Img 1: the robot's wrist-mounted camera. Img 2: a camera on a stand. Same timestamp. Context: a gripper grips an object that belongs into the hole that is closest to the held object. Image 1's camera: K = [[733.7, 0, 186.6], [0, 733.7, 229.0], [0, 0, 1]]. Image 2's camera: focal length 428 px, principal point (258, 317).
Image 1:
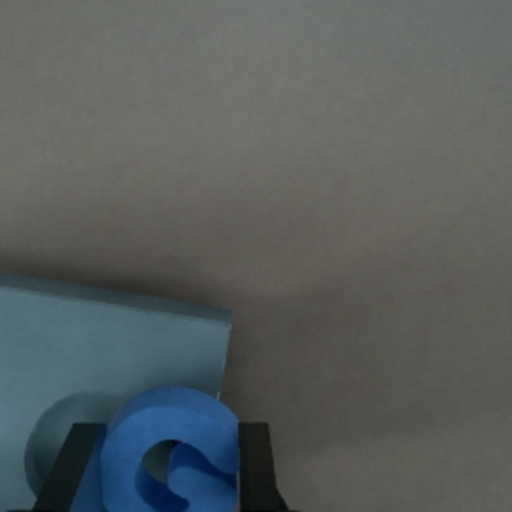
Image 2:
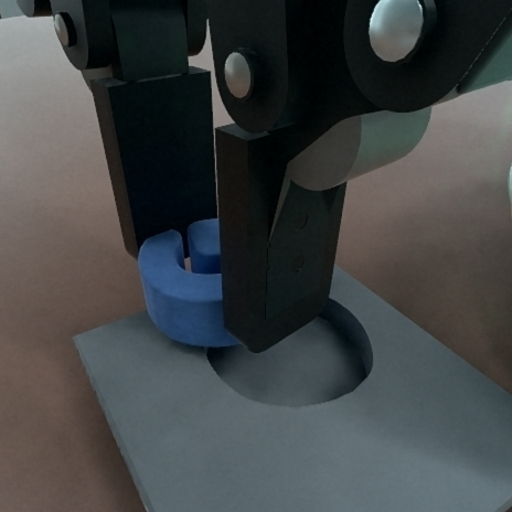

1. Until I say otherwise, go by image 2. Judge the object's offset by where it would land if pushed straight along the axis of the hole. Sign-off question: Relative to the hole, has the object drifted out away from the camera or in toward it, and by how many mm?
Out away from the camera, 10.7 mm
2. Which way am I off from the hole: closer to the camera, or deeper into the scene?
Deeper into the scene.
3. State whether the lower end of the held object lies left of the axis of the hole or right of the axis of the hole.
Left
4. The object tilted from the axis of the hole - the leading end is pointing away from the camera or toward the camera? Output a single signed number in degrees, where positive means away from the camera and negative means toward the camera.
-1
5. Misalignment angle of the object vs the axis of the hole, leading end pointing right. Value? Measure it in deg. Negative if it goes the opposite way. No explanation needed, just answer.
0
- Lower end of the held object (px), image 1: (173, 447)
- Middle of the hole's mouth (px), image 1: (99, 459)
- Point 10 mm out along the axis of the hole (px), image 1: (91, 480)
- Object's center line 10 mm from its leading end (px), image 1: (170, 468)
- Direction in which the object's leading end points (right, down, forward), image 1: [0.05, -0.17, 0.98]
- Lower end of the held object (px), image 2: (216, 300)
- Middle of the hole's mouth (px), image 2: (285, 340)
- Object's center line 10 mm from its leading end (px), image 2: (213, 262)
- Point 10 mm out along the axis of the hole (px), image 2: (287, 303)
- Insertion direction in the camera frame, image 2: [0.00, 0.75, 0.66]
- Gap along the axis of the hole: 2.4 mm
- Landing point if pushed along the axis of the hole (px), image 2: (217, 308)
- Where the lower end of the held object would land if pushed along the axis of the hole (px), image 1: (174, 443)
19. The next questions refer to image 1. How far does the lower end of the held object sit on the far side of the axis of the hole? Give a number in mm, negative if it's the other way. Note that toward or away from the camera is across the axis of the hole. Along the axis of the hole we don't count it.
-9.3
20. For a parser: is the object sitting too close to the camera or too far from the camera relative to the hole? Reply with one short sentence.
It is too close to the camera.
